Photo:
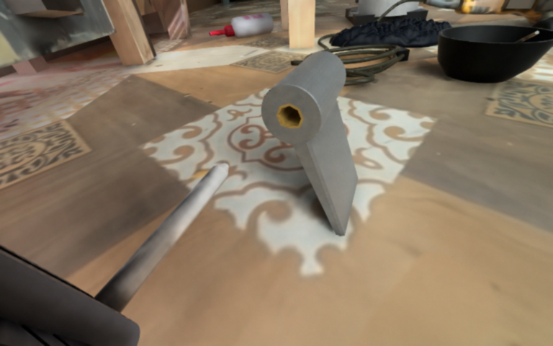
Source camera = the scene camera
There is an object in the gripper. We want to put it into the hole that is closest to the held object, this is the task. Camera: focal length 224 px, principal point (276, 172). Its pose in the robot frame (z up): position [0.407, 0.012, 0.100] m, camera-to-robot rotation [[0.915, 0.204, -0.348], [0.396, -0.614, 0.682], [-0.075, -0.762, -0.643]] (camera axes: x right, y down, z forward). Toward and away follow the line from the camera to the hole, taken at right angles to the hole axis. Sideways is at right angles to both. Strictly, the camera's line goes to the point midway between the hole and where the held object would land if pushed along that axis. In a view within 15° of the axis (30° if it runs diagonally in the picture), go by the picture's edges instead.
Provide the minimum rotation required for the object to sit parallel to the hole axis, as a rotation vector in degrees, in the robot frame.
[-3, 0, 0]
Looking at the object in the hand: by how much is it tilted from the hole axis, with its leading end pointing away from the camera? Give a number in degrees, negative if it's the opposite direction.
-2
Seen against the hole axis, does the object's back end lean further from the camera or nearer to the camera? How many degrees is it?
Further, 2°
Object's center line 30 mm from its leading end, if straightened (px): (146, 250)
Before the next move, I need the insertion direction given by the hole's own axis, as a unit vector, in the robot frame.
[0.00, 1.00, 0.00]
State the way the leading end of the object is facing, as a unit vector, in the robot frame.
[-0.01, 1.00, 0.05]
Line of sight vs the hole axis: 34°
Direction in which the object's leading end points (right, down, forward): [0.39, -0.65, 0.65]
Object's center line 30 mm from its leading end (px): (150, 254)
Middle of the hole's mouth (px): (289, 117)
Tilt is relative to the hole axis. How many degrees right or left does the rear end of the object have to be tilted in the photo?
2° left.
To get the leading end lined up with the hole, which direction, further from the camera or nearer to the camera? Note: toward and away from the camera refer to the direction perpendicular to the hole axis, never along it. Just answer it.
Nearer
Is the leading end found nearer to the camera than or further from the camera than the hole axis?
Further
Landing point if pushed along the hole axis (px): (266, 121)
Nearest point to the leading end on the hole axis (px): (252, 163)
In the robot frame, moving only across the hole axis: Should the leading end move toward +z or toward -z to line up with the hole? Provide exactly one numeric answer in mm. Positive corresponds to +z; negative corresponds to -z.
+3.0
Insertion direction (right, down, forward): [0.40, -0.61, 0.68]
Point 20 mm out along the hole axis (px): (266, 146)
